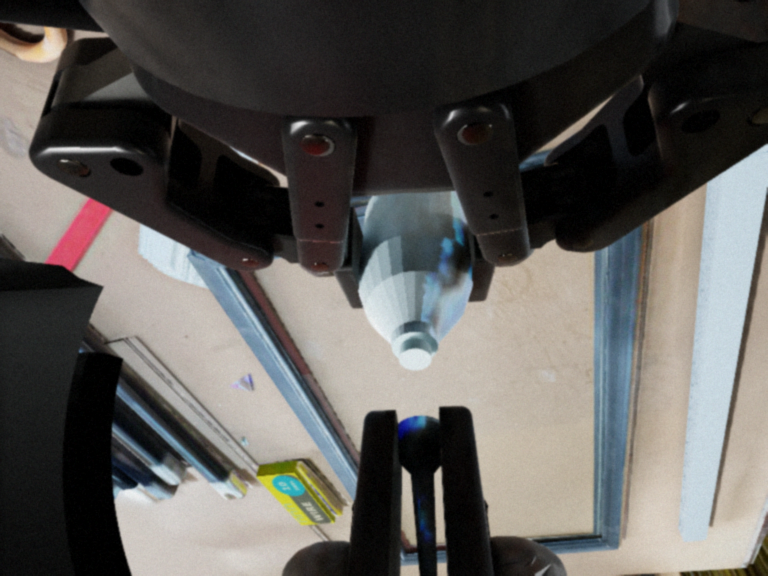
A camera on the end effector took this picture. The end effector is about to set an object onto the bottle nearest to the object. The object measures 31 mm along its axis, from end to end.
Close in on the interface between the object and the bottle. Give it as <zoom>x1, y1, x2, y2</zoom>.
<zoom>200, 186, 590, 576</zoom>
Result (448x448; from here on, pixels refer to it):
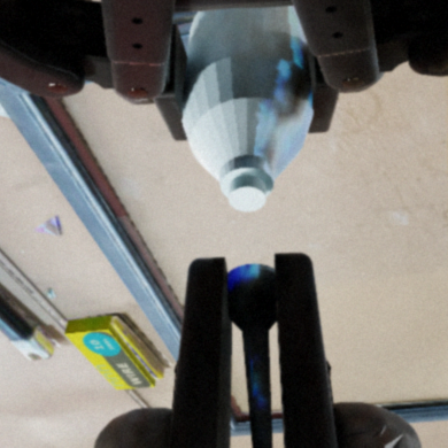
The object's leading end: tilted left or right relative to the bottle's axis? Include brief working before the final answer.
Leading end at [252, 286]
20 mm back along its center line: [259, 384]
If it were straight, that would be at [254, 390]
The difference has a component of 5.0 px right
At about 5.98 px/mm, that's 5.0 / 5.98 = 0.8 mm
Its back end leans asin(0.8 / 20) = 2° that way, so its leading end points left
Final answer: left
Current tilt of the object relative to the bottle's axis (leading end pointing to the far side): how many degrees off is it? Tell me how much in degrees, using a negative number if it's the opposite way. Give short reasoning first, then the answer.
If it were straight, the object would be seen about 58° from end-on
It's seen about 51° from end-on
Its back end leans 58 - 51 = 7° to the near side, so its leading end points to the far side
Final answer: 7
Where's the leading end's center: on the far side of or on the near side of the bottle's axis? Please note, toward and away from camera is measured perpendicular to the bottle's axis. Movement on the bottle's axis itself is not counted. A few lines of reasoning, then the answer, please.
Leading end at [252, 286], bottle at [247, 199]
Gap along the axis ≈ 25.7 mm
Pushed straight on, it lands at [250, 188]
Its miss has a component of 11.0 px to the near side
Scale that way ≈ 2.85 px/mm
Offset = 11.0 / 2.85 = 3.9 mm
Final answer: near side
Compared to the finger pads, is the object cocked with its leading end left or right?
left
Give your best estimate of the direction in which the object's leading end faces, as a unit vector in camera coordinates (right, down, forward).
[0.01, -0.56, 0.83]
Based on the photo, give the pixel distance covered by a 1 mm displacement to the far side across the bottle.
2.8
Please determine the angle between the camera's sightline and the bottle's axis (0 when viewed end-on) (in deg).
49
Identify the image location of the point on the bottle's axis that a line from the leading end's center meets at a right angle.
[248, 296]
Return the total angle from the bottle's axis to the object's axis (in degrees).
7
